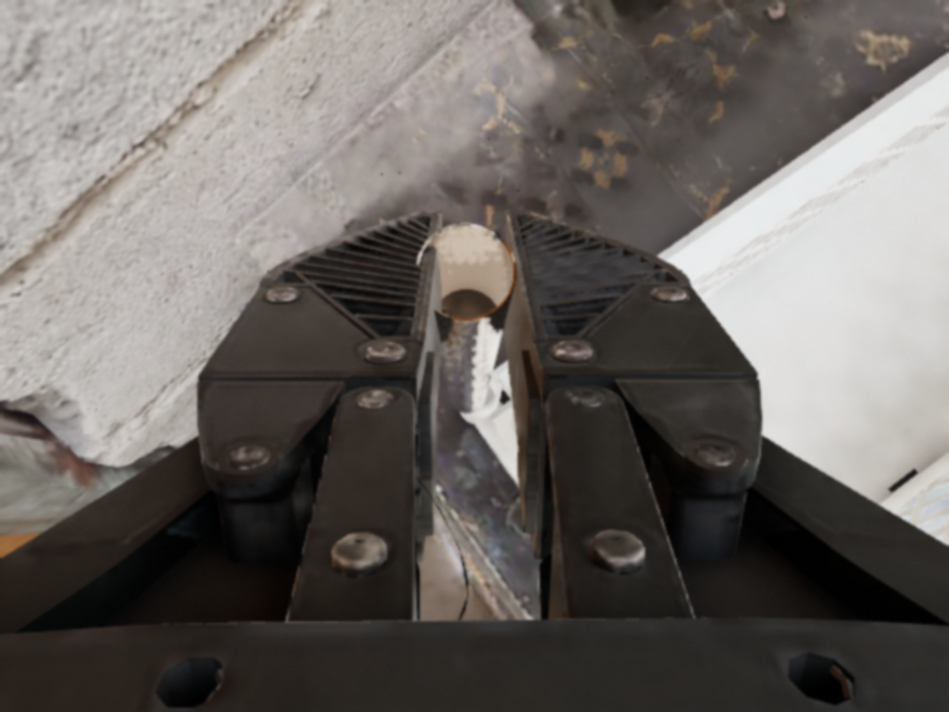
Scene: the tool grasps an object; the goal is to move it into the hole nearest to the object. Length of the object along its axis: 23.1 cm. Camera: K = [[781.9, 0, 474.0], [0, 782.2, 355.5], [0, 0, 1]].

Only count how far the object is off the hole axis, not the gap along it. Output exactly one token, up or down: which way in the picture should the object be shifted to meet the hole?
up

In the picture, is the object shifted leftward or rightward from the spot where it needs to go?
It's shifted leftward.

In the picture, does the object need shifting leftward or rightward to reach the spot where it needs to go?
It needs shifting rightward.

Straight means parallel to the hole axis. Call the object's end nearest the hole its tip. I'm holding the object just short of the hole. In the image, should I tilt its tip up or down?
Down
